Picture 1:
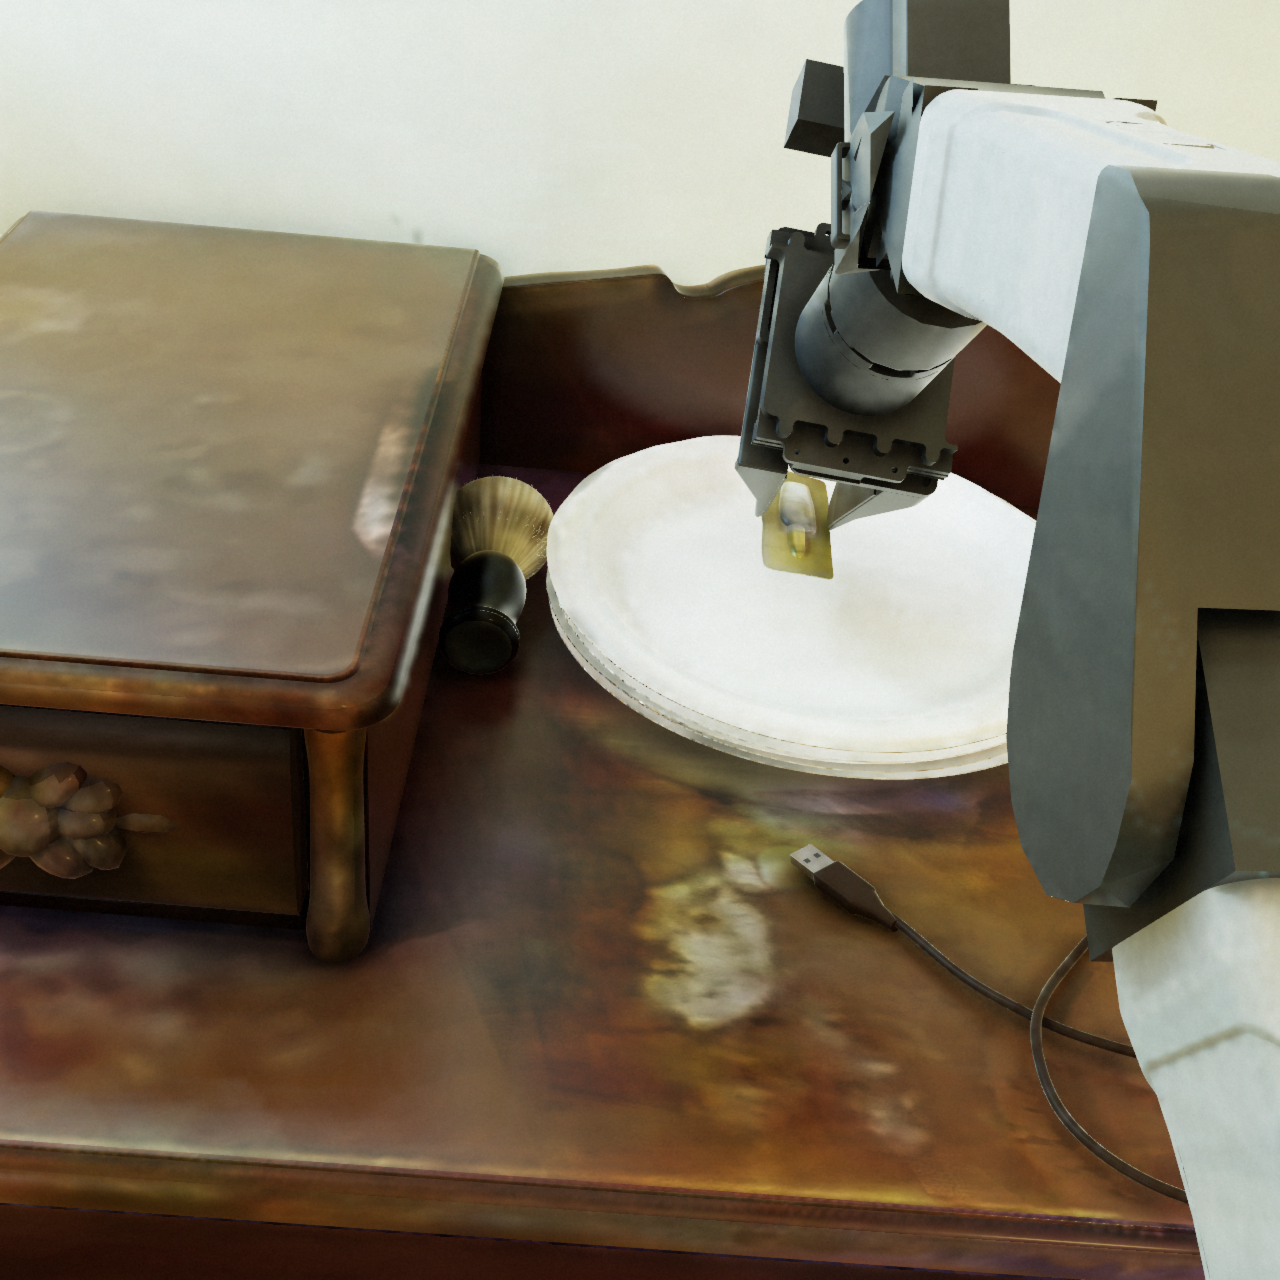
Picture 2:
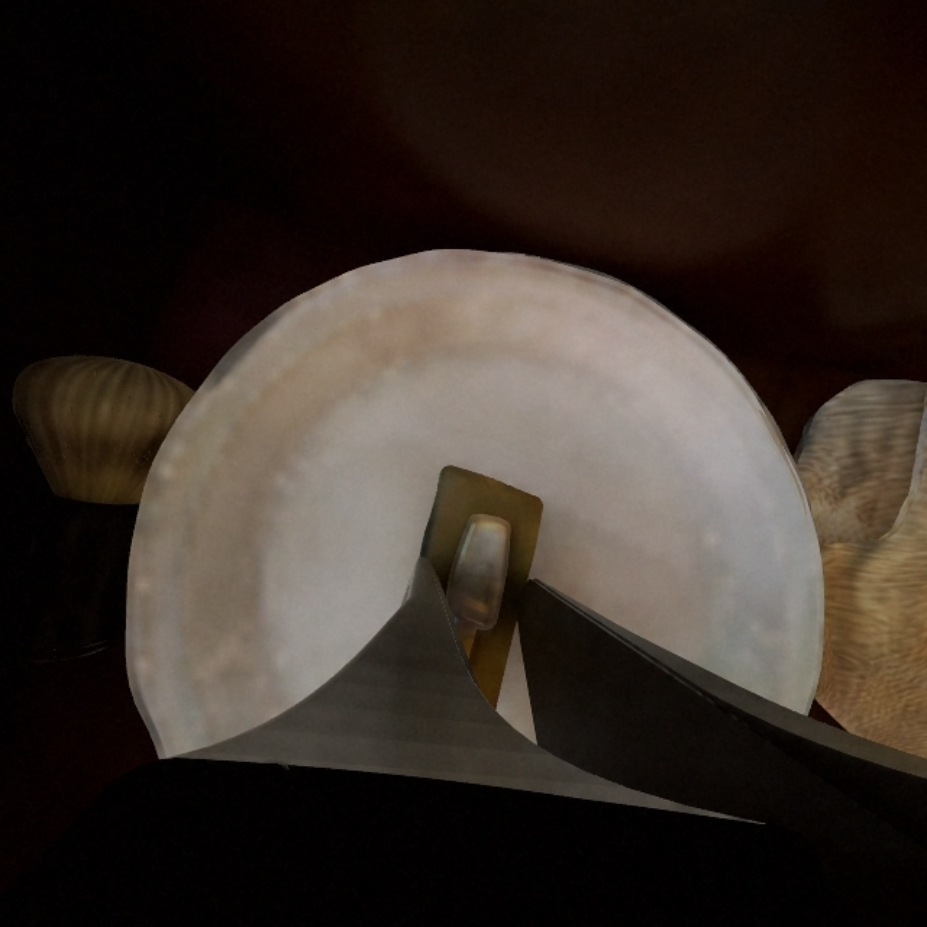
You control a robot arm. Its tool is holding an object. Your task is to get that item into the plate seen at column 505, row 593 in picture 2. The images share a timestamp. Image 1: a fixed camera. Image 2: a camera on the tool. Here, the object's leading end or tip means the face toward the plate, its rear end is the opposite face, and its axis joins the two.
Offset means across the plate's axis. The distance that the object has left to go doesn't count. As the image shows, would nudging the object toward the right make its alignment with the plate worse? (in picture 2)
No
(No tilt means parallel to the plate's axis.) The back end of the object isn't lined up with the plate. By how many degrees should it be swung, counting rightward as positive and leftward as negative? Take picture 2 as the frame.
-4.8°
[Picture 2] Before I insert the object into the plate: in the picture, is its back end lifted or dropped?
Dropped
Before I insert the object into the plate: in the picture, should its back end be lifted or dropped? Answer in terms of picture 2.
Lifted
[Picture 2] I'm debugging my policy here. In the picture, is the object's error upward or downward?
Upward
